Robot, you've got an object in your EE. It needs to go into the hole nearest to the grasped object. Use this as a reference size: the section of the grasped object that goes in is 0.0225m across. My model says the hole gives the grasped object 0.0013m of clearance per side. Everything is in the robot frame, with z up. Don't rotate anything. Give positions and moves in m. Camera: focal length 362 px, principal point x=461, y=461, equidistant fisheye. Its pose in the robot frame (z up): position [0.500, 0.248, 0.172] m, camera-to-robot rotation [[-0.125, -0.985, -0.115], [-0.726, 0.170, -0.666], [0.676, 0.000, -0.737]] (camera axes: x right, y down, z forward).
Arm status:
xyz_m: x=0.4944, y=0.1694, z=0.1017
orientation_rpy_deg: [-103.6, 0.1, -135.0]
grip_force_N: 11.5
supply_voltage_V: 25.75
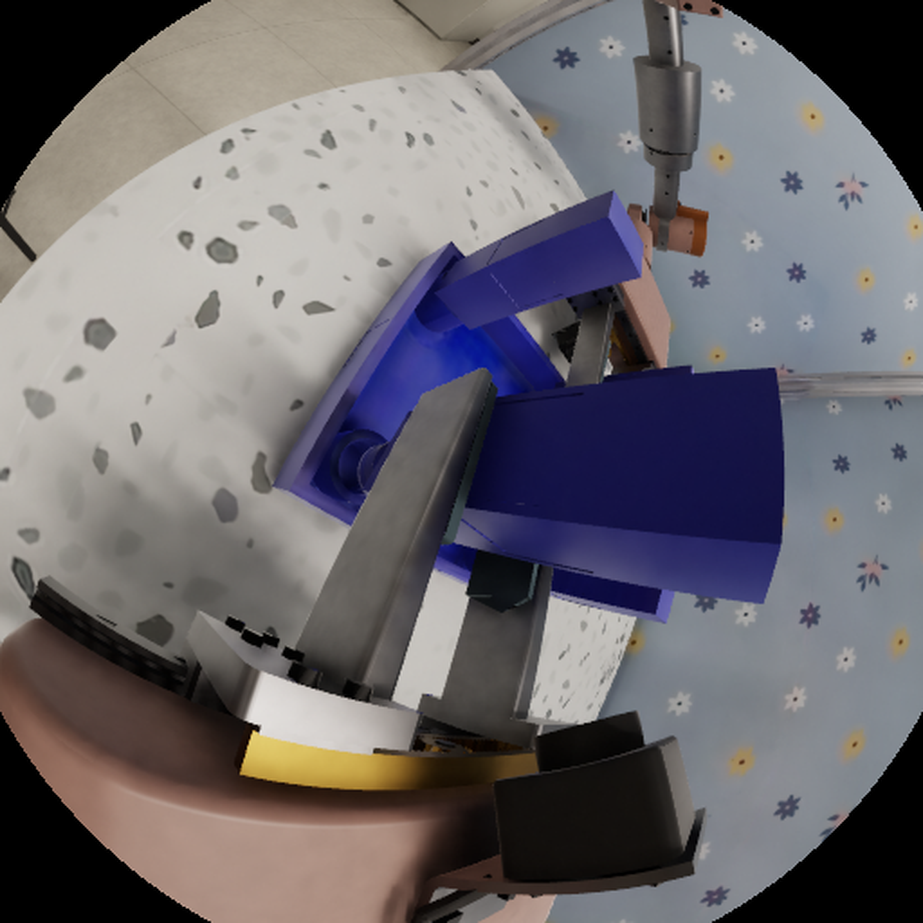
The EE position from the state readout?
x=0.4944, y=0.1694, z=0.1017
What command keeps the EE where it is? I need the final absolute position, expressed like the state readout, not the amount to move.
x=0.4944, y=0.1694, z=0.1017
